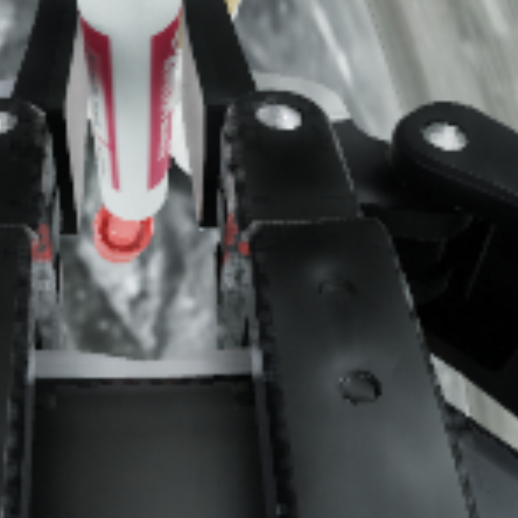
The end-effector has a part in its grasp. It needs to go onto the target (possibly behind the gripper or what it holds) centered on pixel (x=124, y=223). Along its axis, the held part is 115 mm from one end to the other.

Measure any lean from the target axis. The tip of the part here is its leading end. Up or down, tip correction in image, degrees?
Up 8.0°
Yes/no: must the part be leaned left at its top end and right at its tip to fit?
no
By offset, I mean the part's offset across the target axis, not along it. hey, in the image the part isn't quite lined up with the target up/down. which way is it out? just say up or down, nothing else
up
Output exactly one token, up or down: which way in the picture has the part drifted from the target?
up
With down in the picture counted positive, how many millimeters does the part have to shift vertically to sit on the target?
2.2 mm
